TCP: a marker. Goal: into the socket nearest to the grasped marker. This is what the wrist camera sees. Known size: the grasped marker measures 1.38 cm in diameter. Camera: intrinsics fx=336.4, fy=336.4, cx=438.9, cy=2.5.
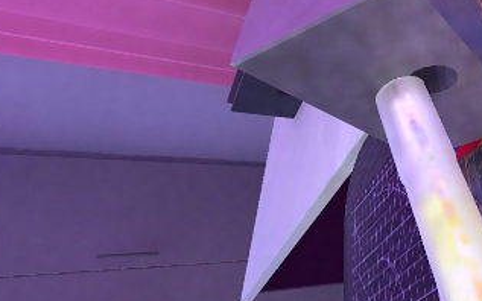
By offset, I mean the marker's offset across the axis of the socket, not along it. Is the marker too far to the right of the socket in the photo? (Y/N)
N
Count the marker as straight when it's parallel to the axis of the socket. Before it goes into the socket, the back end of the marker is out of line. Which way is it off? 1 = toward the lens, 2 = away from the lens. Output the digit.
1
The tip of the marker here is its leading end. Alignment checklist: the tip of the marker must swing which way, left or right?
right
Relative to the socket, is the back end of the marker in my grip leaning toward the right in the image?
Yes
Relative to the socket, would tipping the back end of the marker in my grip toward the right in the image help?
No
